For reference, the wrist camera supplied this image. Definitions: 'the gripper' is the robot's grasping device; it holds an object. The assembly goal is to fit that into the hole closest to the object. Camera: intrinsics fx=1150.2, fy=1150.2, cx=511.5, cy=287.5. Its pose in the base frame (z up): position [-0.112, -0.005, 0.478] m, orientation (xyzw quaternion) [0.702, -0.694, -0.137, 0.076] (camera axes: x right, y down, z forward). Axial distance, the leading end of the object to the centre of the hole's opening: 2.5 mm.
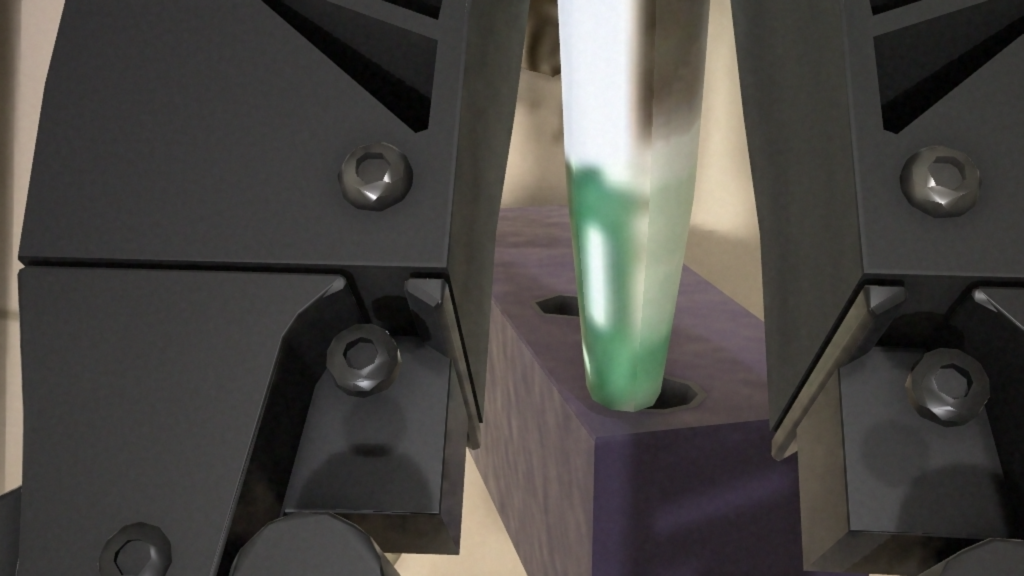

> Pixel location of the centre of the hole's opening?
[648, 392]
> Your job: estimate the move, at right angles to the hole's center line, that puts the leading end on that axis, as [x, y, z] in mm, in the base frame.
[0.0, -3.4, -6.0]
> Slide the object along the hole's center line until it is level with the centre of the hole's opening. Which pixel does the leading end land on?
[623, 410]
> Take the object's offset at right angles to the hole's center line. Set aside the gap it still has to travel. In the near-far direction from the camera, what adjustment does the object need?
Move it farther from the camera.
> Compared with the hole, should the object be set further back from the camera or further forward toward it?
Further back
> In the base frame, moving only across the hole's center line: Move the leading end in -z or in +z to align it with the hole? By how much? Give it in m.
-z, 0.0060 m
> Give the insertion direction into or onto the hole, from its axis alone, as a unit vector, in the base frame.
[-1.00, 0.00, 0.00]
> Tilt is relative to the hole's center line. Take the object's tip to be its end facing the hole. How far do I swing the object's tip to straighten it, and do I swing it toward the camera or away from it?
23.4°, toward the camera
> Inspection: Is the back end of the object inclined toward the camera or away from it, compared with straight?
The back end is inclined 23.4° toward the camera.
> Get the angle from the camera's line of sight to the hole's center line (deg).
67.6°
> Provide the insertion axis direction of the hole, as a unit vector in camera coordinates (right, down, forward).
[0.00, 0.95, 0.30]
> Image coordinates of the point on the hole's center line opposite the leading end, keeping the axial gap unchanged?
[649, 375]
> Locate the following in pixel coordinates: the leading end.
[623, 392]
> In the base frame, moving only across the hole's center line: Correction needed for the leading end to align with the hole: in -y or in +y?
-y
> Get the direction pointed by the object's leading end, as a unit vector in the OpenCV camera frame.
[0.05, 0.76, 0.65]
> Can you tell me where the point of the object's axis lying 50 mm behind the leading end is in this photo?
[631, 30]
